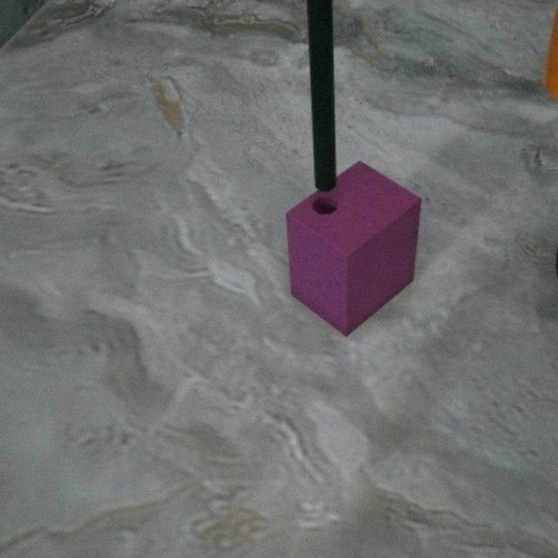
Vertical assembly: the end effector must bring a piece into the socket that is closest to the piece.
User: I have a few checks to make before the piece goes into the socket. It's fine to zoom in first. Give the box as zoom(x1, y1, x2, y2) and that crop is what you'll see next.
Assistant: zoom(260, 100, 390, 230)
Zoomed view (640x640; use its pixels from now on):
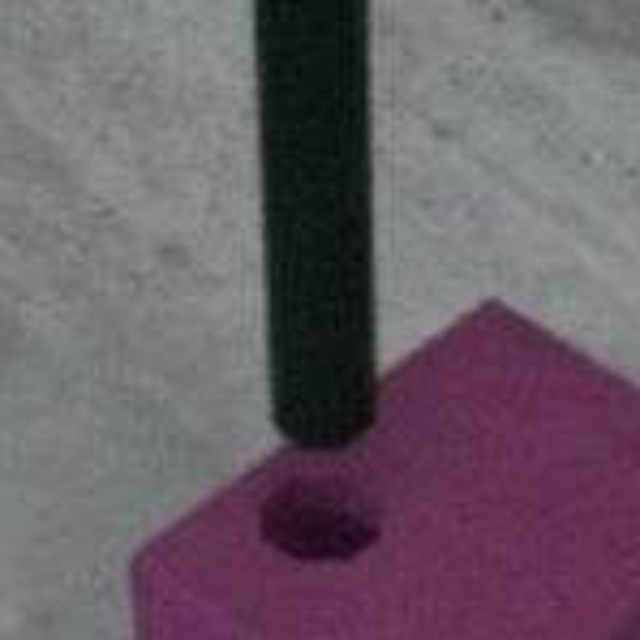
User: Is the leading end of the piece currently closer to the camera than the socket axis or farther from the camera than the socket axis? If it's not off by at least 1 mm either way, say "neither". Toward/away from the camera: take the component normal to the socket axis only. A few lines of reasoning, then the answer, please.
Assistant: Leading end at (324, 428), socket at (321, 518)
Gap along the axis ≈ 11.1 mm
Pushed straight in, it lands at (326, 534)
Its miss has a component of 16.2 px closer to the camera
Scale that way ≈ 9.18 px/mm
Offset = 16.2 / 9.18 = 1.8 mm
So: closer
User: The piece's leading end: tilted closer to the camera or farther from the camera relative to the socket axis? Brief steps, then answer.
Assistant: Leading end at (324, 428)
30 mm back along its center line: (313, 75)
If it were straight, that would be at (320, 108)
The difference has a component of 36.2 px farther from the camera
At about 9.16 px/mm, that's 36.2 / 9.16 = 4.0 mm
Its top leans asin(4.0 / 30) = 8° that way, so its leading end points closer to the camera
So: closer
